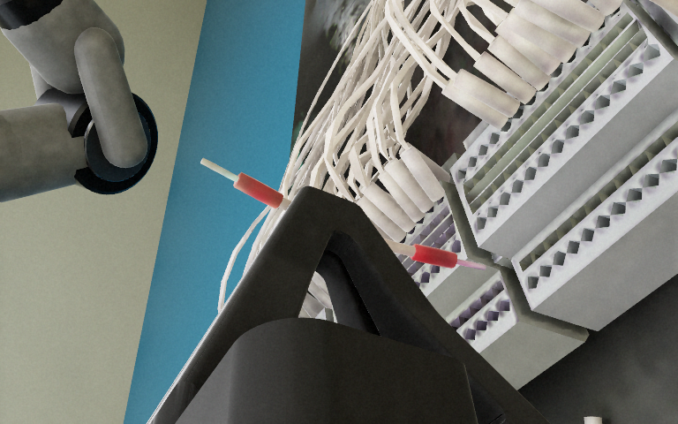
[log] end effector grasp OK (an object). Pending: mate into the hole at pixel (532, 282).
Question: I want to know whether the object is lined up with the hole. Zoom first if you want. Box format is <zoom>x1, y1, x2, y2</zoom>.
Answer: <zoom>380, 110, 640, 370</zoom>
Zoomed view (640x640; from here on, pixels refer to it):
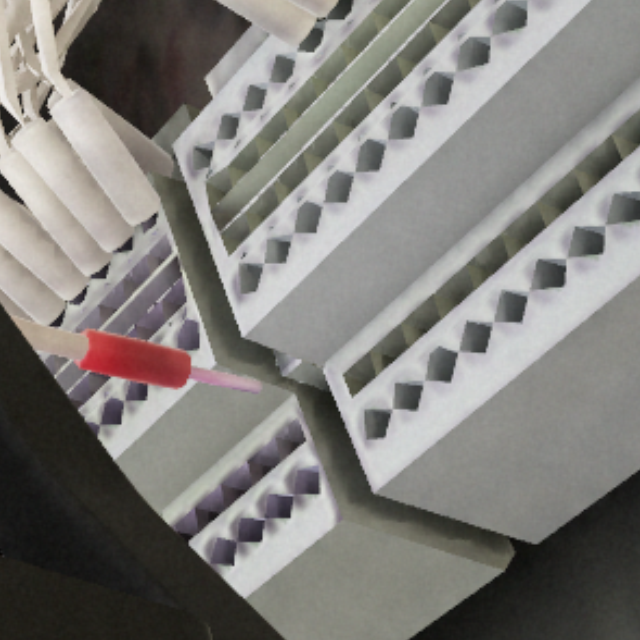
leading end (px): (258, 388)
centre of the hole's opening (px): (376, 424)
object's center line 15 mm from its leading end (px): (134, 342)
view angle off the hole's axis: 46 deg
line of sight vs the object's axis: 56 deg
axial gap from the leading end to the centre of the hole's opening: 22.4 mm
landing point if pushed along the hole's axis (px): (417, 443)
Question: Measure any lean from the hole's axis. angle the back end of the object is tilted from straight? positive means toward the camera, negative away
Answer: -5°
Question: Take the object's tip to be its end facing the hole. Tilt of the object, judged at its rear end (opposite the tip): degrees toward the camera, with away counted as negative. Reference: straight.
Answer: -5°
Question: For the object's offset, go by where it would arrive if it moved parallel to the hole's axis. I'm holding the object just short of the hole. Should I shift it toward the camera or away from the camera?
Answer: I should shift it away from the camera.
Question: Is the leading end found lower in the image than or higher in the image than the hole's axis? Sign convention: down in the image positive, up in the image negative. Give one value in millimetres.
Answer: 0.5
